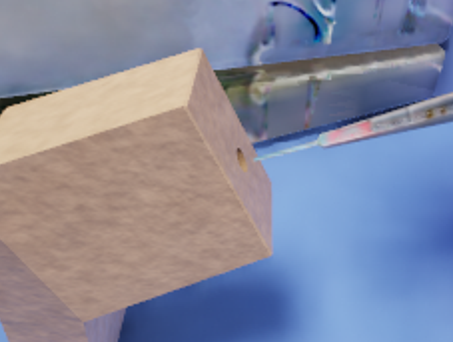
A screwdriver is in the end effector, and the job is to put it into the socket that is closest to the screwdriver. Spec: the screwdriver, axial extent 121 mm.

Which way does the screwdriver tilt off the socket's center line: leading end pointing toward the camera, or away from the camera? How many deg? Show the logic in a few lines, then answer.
If it were straight, the screwdriver would be seen about 76° from end-on
It's seen about 80° from end-on
Its rear end leans 80 - 76 = 4° away from the camera, so its leading end points toward the camera
Final answer: Toward, 4°

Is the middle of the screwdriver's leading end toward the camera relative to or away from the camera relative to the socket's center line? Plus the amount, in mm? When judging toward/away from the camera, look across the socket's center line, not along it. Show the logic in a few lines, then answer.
Leading end at (254,159), socket at (241,159)
Gap along the axis ≈ 0.8 mm
Pushed straight in, it lands at (252,160)
Its miss has a component of 9.7 px away from the camera
Scale that way ≈ 0.96 px/mm
Offset = 9.7 / 0.96 = 10.1 mm
Final answer: Away, 10.1 mm

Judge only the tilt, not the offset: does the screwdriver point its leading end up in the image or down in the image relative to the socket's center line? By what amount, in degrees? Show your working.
Leading end at (254,159)
50 mm back along its center line: (422,114)
If it were straight, that would be at (420,104)
The difference has a component of 10.7 px down in the image
At about 3.37 px/mm, that's 10.7 / 3.37 = 3.2 mm
Its rear end leans asin(3.2 / 50) = 4° that way, so its leading end points up in the image
Final answer: Up, 4°
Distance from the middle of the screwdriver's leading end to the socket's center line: 10.2 mm
